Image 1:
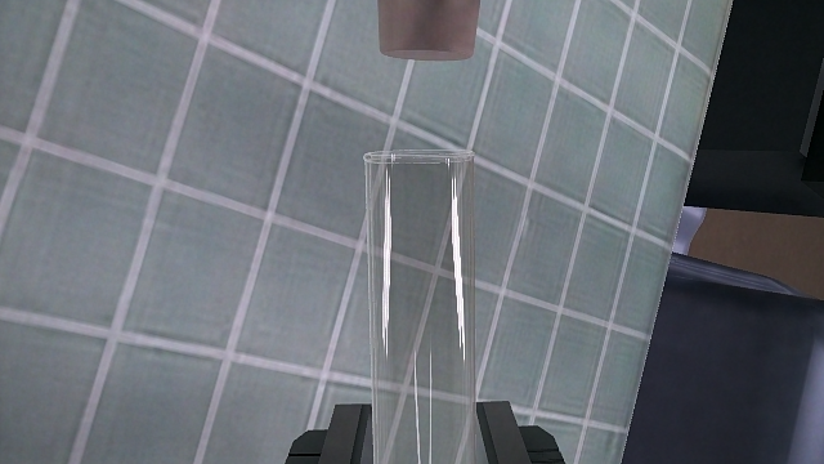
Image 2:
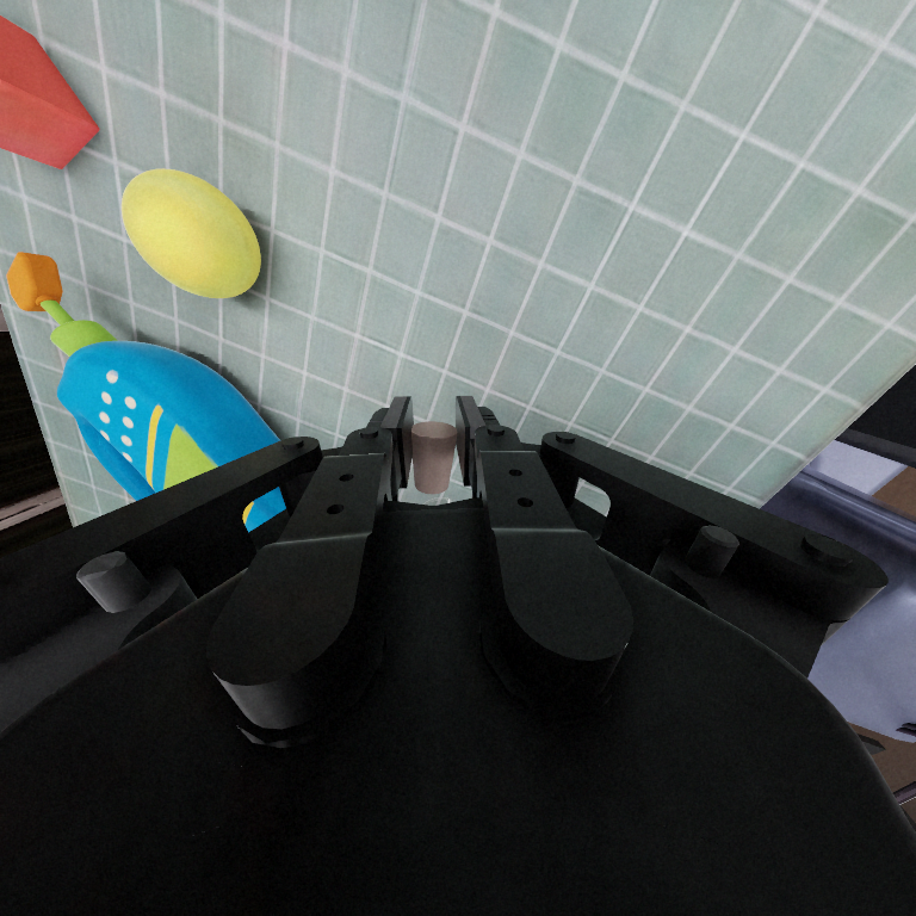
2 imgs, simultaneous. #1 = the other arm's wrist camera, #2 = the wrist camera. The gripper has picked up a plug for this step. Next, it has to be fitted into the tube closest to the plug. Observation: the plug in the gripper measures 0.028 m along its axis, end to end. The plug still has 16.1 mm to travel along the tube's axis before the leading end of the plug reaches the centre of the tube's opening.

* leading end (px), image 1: [426, 55]
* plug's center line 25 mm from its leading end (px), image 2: [433, 434]

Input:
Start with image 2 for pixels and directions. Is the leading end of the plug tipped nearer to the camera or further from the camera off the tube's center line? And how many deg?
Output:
further, 1 deg
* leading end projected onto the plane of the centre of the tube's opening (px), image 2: [433, 514]
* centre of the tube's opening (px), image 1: [419, 152]
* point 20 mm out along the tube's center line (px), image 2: [439, 472]
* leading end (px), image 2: [431, 485]
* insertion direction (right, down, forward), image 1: [0.02, 0.99, 0.15]

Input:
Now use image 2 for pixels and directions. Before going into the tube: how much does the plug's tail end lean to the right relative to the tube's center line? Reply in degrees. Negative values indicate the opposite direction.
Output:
5

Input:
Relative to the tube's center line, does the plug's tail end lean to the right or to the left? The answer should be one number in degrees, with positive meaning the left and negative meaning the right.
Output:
-5
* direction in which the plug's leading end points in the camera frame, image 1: [-0.04, 0.99, 0.10]
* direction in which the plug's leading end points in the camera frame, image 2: [-0.08, 0.90, 0.44]
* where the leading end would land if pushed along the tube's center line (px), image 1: [428, 154]
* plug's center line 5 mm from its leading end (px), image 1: [427, 24]
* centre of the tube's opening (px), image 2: [440, 507]

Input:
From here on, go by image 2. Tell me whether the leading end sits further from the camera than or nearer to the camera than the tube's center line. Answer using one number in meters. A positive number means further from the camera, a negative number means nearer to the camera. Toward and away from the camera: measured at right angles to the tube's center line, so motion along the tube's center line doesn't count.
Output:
-0.0051
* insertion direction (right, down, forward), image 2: [0.01, 0.90, 0.43]
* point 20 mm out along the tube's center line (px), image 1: [416, 35]
